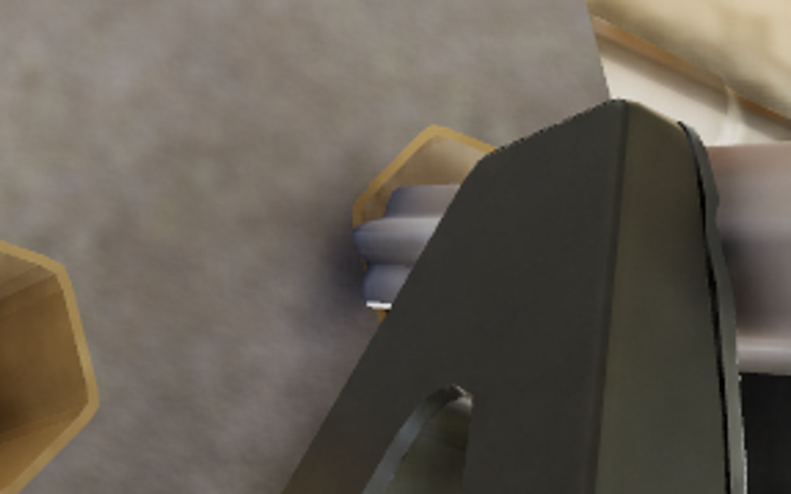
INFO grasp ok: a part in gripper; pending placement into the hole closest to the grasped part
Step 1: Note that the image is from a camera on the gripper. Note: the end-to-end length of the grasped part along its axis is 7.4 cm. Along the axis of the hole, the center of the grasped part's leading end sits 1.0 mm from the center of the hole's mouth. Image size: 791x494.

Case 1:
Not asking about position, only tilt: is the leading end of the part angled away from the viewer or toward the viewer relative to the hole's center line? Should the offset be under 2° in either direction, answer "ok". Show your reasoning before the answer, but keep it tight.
Leading end at (406, 255)
30 mm back along its center line: (687, 258)
If it were straight, that would be at (717, 140)
The difference has a component of 60.3 px toward the viewer
At about 15.65 px/mm, that's 60.3 / 15.65 = 3.9 mm
Its tail end leans asin(3.9 / 30) = 7° that way, so its leading end points away from the viewer
Final answer: away
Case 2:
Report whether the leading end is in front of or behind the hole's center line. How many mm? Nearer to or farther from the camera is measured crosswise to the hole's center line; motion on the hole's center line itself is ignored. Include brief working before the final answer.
Leading end at (406, 255), hole at (465, 250)
Gap along the axis ≈ 1.0 mm
Pushed straight in, it lands at (398, 259)
Its miss has a component of 66.2 px toward the viewer
Scale that way ≈ 13.85 px/mm
Offset = 66.2 / 13.85 = 4.8 mm
Final answer: in front, 4.8 mm
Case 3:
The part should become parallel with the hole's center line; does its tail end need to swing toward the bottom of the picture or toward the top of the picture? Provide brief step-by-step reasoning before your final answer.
Leading end at (406, 255)
30 mm back along its center line: (687, 258)
If it were straight, that would be at (717, 140)
The difference has a component of 100.4 px toward the bottom of the picture
At about 20.31 px/mm, that's 100.4 / 20.31 = 4.9 mm
Its tail end leans asin(4.9 / 30) = 9° that way, so its leading end points toward the top of the picture
Final answer: up
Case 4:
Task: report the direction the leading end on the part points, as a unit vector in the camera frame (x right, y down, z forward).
[-0.48, 0.01, 0.88]
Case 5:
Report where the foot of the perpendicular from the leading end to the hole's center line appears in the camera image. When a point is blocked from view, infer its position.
(474, 247)
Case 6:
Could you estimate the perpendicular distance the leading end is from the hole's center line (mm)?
4.9 mm
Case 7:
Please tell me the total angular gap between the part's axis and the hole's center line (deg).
12°
